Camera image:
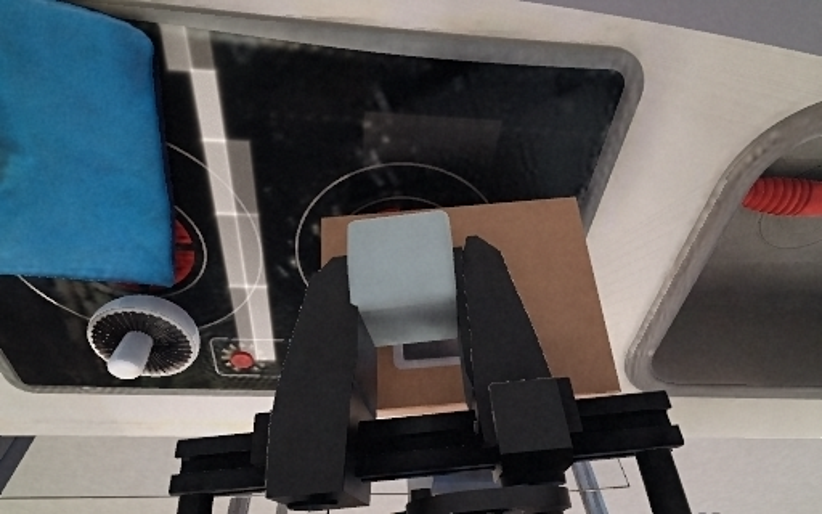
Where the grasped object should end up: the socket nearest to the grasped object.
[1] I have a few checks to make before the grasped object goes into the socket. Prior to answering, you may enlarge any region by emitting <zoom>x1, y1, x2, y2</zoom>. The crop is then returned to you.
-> <zoom>240, 190, 530, 480</zoom>
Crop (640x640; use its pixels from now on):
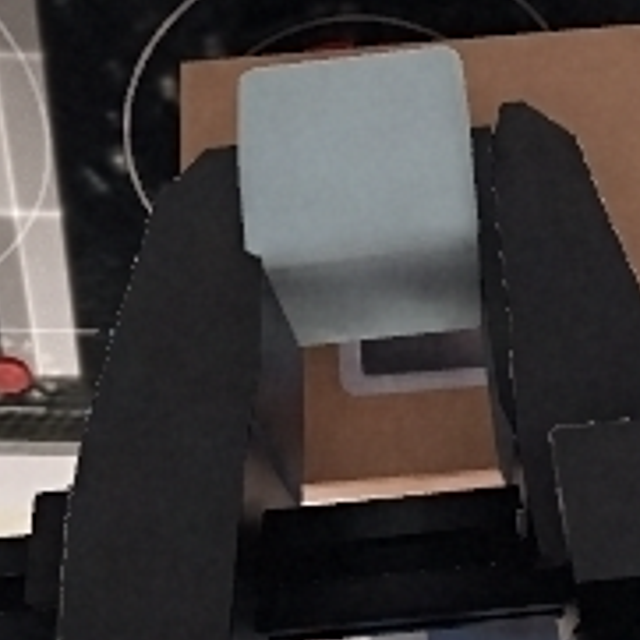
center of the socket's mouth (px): [447, 275]
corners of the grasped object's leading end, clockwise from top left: [276, 173], [465, 152], [488, 330], [281, 352]
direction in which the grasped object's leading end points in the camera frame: [0.10, 0.51, 0.86]
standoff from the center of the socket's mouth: 27.2 mm
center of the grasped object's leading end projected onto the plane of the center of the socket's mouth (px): [384, 304]
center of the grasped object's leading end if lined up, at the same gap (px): [451, 213]

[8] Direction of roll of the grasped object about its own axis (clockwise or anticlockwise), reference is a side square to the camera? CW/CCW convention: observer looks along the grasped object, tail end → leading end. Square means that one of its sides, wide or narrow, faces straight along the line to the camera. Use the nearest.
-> clockwise

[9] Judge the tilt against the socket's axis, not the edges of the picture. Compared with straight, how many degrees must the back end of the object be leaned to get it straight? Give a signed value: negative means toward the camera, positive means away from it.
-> -8°

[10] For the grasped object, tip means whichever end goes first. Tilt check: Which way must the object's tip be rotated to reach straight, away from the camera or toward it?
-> The tip must be rotated 8° away from the camera.

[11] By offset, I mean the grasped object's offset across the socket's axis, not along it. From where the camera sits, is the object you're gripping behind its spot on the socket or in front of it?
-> In front

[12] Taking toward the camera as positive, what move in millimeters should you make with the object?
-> -4.2 mm
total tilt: 9°
